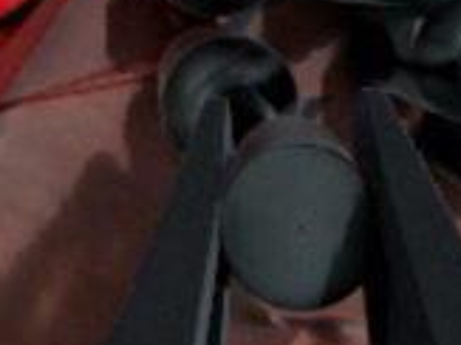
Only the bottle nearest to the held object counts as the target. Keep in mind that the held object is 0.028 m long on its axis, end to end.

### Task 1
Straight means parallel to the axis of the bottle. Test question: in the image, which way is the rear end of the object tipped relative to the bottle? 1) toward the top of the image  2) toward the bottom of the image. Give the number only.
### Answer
1

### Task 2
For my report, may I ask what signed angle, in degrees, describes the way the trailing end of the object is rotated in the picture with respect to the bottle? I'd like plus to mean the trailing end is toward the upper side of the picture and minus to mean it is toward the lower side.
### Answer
+5.3°

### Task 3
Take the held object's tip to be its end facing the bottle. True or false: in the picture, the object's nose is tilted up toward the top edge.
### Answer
False

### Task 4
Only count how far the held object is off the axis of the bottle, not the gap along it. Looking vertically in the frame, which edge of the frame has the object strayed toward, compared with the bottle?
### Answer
The bottom edge

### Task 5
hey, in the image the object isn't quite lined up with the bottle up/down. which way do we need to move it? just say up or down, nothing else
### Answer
up

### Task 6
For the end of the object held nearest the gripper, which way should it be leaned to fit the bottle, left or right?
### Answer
right

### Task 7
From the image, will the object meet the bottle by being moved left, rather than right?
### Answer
Yes

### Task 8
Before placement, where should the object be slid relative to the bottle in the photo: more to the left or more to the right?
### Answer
It should be slid more to the left.

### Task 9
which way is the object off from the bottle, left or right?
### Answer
right
